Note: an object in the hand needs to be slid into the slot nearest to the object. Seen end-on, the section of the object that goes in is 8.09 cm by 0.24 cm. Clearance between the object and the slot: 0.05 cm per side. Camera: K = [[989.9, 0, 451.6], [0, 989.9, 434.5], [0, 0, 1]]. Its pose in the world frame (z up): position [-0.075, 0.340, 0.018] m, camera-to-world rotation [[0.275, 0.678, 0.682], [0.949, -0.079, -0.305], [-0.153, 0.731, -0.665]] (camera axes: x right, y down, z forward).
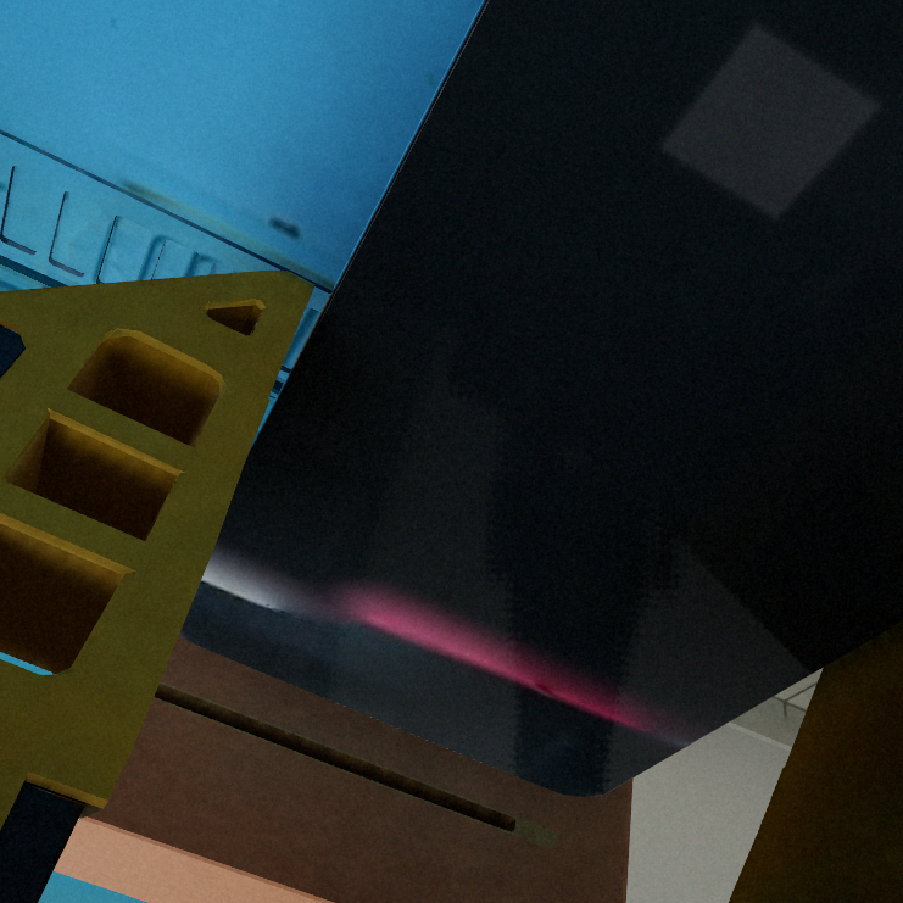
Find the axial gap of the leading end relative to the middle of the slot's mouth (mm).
40.1
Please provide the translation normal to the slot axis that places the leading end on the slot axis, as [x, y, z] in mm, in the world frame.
[3.8, 4.1, -8.1]
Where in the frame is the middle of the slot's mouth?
[340, 760]
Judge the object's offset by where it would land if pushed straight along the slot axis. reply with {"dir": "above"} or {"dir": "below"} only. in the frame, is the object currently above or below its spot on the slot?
{"dir": "below"}
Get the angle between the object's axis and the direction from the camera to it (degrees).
31
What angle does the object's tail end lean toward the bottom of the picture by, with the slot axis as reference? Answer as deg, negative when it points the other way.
-1
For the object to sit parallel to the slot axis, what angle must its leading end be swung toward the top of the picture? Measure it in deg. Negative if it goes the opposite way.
1
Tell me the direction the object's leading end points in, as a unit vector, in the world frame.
[0.74, -0.67, 0.02]
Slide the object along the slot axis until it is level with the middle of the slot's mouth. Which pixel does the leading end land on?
[304, 790]
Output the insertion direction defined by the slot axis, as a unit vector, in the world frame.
[0.74, -0.67, 0.00]
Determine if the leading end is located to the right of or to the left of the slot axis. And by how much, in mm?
6.9 mm left
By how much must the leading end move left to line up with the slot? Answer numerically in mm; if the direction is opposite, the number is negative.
-6.9
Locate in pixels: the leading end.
[382, 718]
